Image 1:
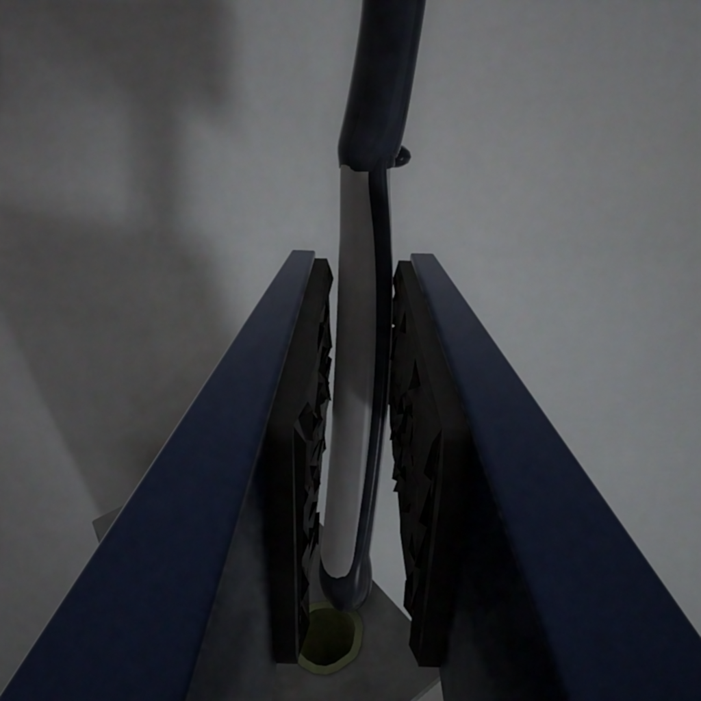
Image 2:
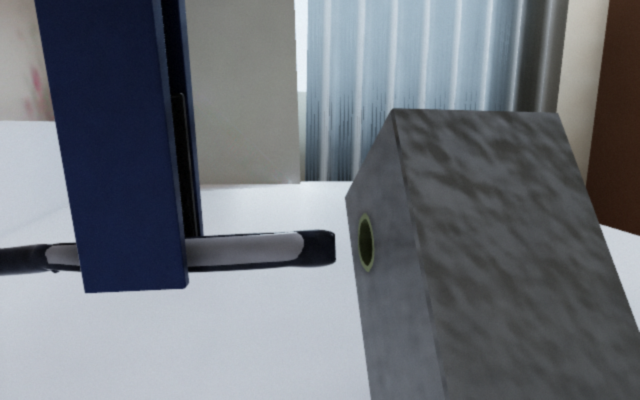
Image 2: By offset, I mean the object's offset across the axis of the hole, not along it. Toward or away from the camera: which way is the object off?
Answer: Away from the camera
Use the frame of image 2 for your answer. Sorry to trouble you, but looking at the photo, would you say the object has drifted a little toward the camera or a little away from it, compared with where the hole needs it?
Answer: away
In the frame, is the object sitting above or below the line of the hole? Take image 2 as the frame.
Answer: Below
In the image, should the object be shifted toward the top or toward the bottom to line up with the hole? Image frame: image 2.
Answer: Toward the top
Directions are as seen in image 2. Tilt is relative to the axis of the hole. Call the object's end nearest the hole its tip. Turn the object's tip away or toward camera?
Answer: away
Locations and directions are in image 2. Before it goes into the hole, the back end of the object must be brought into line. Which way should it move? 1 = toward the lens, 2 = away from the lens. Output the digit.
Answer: 1
